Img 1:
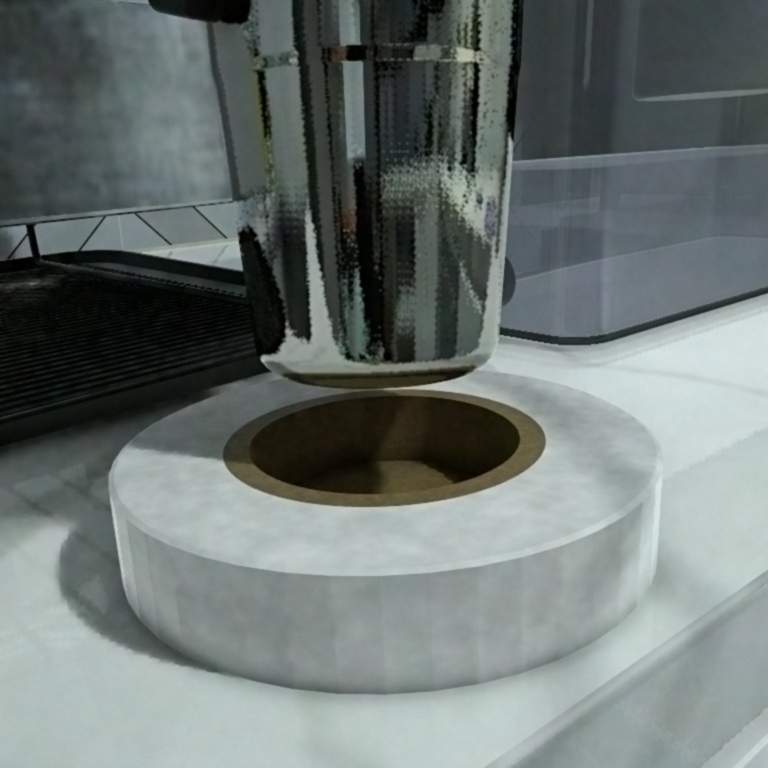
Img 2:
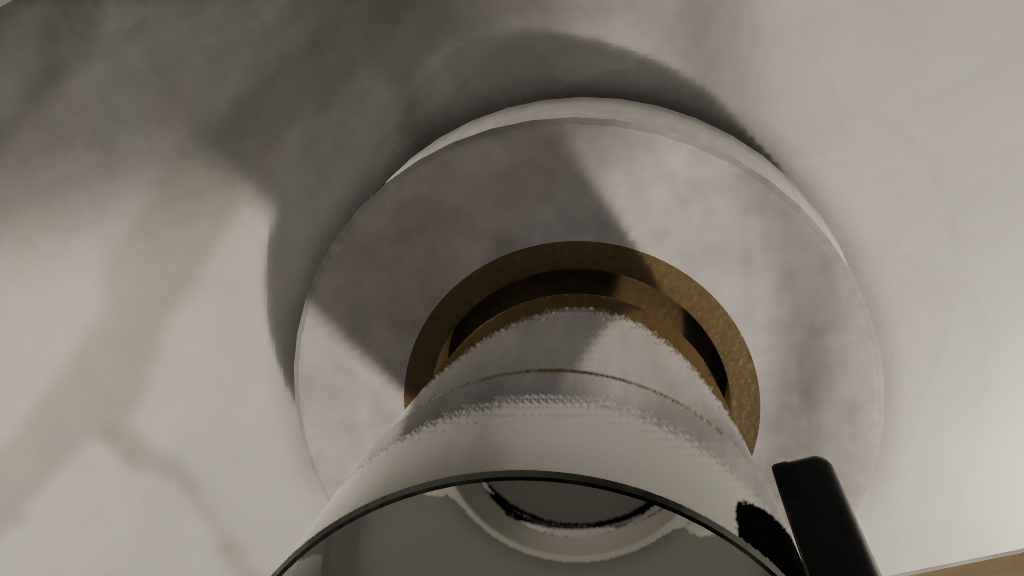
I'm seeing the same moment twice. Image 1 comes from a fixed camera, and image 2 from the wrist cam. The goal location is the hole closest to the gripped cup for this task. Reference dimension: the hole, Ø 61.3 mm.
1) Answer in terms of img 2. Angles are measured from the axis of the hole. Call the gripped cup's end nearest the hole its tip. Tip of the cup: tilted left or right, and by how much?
Left by 2°
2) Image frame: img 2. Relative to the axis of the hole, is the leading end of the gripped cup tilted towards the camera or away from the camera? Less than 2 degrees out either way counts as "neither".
away
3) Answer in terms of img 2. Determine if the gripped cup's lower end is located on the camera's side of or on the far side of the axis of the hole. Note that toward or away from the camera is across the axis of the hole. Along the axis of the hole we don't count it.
camera's side
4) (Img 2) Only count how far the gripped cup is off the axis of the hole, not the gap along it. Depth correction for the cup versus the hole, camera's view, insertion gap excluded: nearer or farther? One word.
farther
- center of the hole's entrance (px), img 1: [384, 437]
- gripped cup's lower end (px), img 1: [378, 369]
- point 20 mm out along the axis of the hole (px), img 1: [380, 351]
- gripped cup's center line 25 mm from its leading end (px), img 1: [375, 257]
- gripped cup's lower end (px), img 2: [576, 423]
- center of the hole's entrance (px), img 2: [578, 411]
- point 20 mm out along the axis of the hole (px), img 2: [569, 458]
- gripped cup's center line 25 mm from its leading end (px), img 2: [569, 480]
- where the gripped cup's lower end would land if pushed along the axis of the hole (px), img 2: [582, 390]
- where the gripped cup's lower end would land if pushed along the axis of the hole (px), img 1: [381, 430]
